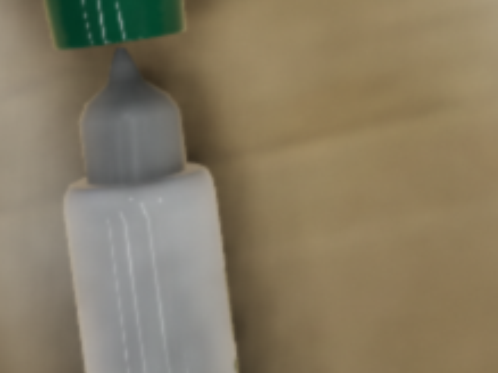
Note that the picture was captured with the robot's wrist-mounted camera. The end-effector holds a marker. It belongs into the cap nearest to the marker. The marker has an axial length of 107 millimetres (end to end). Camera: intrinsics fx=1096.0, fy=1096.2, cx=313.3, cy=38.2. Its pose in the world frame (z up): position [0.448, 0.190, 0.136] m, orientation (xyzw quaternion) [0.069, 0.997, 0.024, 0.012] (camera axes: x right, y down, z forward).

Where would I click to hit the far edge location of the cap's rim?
(120, 39)

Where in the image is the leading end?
(120, 48)

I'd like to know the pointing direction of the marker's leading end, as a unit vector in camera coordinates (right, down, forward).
[-0.12, -0.99, -0.04]

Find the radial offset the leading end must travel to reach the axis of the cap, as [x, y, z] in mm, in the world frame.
[-0.5, 0.0, 1.6]

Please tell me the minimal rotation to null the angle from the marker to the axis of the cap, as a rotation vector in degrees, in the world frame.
[-1, 0, 1]

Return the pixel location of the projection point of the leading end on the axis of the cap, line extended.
(122, 48)

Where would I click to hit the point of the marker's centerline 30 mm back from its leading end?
(153, 300)

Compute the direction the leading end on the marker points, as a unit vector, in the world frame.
[-0.02, -1.00, -0.01]

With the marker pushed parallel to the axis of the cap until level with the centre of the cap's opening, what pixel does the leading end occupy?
(119, 40)

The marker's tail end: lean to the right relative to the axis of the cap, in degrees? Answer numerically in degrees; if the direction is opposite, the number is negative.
-1.0

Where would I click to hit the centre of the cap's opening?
(120, 40)

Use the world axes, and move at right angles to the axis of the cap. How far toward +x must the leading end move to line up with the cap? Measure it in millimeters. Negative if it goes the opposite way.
-0.5
